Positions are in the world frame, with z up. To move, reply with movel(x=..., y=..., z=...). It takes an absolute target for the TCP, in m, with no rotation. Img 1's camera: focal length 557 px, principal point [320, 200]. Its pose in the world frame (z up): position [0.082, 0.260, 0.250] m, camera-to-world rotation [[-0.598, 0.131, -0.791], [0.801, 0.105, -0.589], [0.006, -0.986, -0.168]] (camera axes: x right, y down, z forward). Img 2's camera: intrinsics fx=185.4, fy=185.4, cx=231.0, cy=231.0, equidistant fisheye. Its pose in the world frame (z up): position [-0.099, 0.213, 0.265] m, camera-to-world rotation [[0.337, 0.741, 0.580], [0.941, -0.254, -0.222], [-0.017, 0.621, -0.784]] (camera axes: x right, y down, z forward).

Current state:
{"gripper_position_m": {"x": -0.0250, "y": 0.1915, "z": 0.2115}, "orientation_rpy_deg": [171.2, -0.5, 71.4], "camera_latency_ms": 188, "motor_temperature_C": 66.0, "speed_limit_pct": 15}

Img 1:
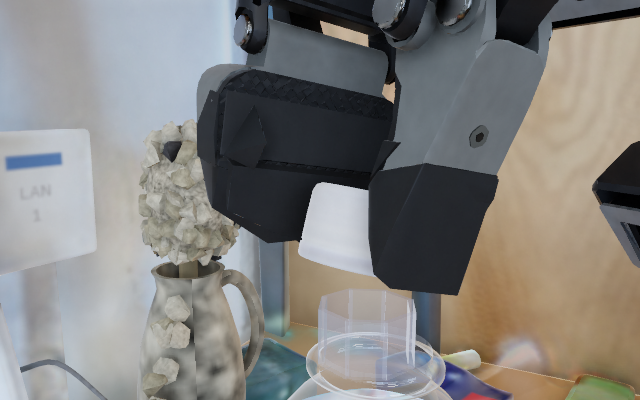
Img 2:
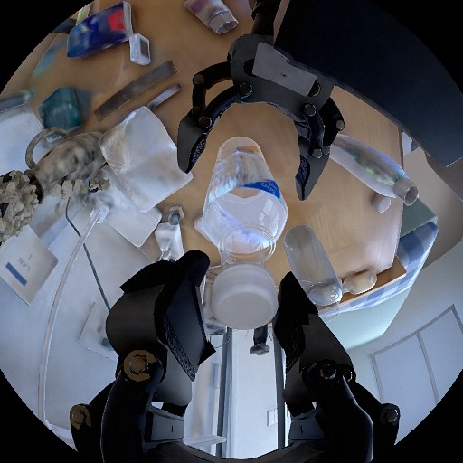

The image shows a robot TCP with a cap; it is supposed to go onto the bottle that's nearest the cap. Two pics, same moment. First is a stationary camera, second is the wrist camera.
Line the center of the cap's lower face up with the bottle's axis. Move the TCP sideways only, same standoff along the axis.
movel(x=-0.0274, y=0.1923, z=0.2115)
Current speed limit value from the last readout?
15%
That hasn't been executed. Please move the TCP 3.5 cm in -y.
movel(x=-0.0250, y=0.1565, z=0.2115)
